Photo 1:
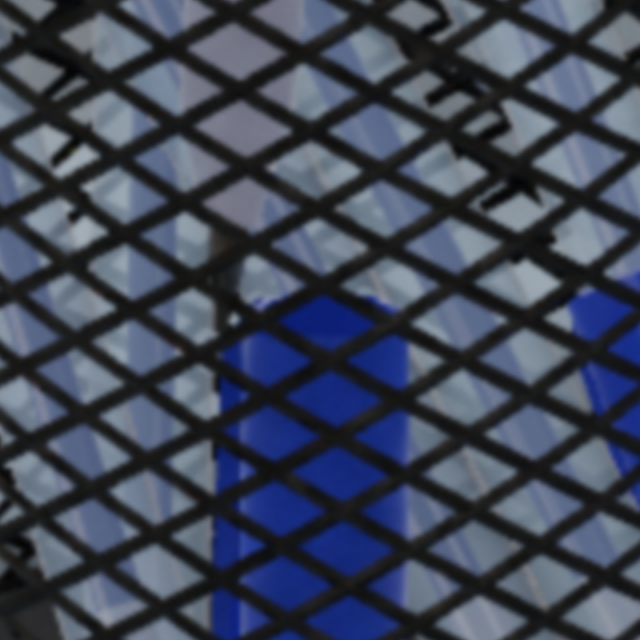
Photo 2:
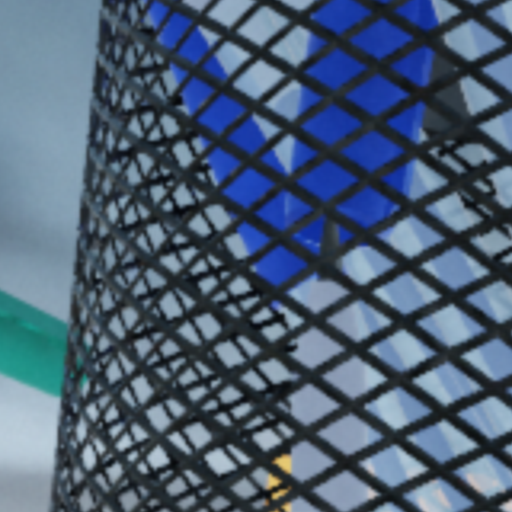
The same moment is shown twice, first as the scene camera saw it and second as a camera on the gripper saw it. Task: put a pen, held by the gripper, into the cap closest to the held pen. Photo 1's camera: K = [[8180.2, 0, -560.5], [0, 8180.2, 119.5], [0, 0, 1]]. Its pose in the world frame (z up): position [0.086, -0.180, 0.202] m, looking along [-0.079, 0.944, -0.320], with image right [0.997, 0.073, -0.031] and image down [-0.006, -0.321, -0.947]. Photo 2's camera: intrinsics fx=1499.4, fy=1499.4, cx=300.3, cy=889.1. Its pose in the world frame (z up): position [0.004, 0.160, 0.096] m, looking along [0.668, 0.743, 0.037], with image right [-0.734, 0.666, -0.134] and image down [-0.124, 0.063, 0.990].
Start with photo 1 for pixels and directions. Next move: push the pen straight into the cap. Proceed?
Not yet. Tilt the pen's back end 4 degrees left and 16 degrees closer to the camera, pivoting on its leading end. Shift the pen 5.8 mm right and 7.3 mm farther from the camera. Then push it straight in.
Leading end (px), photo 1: [221, 331]
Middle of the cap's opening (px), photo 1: [326, 315]
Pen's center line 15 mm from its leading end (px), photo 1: [239, 63]
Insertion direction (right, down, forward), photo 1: [0.03, 0.95, 0.32]
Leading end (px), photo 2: [330, 205]
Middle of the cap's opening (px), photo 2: [335, 230]
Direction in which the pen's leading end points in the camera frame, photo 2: [0.00, -0.96, -0.29]
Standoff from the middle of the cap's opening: 1.7 mm
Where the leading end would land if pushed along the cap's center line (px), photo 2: [333, 184]
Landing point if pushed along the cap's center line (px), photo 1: [221, 360]
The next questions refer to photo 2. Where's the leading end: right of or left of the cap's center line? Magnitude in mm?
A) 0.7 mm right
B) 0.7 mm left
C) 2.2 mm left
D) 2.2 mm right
B
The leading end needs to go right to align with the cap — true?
Yes
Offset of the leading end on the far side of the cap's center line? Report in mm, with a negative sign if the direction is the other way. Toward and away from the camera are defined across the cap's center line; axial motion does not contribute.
-9.4
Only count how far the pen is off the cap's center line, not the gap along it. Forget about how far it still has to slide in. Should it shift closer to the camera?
No
